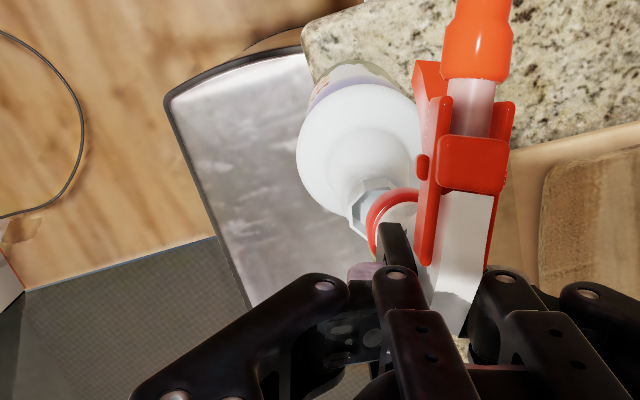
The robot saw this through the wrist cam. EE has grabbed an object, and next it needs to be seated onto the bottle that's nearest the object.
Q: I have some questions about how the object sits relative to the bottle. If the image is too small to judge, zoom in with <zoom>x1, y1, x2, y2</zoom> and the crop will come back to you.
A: <zoom>260, 100, 560, 400</zoom>
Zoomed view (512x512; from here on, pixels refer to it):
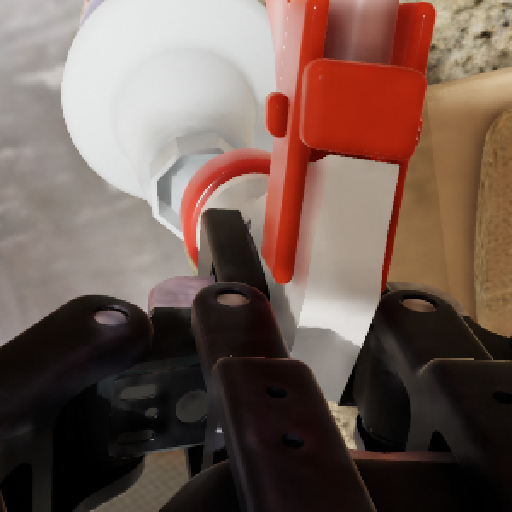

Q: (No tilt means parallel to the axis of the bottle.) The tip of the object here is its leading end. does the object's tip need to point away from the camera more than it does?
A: no
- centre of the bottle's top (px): [201, 195]

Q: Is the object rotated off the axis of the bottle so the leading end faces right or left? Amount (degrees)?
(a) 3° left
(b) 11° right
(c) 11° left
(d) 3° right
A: a

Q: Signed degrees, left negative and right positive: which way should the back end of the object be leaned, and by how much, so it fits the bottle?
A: -3°
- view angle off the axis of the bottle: 25°
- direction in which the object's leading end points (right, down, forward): [0.02, -0.18, 0.98]
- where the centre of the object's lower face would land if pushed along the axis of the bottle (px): [239, 192]
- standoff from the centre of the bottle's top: 13.3 mm
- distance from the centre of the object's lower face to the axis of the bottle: 10.0 mm
